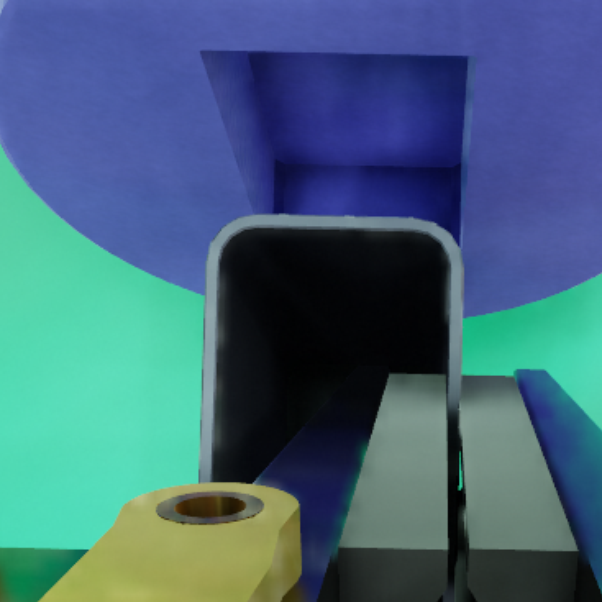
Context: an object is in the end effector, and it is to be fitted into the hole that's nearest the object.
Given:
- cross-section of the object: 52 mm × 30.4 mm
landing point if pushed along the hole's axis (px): x=357, y=186
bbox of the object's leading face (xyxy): [224, 211, 447, 359]
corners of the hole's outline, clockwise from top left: x=199, y=49, x=476, y=56, x=459, y=275, x=272, y=271
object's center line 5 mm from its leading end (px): x=353, y=333
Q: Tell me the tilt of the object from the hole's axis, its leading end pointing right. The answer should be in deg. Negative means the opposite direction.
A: 0
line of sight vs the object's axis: 69 degrees
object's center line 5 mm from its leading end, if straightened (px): x=353, y=332
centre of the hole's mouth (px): x=354, y=184
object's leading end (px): x=354, y=299
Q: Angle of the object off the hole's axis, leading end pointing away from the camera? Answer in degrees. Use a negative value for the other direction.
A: -4
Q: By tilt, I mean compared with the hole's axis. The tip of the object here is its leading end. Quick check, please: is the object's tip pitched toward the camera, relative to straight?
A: Yes
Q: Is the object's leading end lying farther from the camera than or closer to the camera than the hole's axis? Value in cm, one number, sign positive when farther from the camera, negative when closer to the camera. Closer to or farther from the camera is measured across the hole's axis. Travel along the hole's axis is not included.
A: 0.05
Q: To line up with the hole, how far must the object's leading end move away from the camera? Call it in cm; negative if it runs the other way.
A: -0.05
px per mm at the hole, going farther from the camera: 3.9
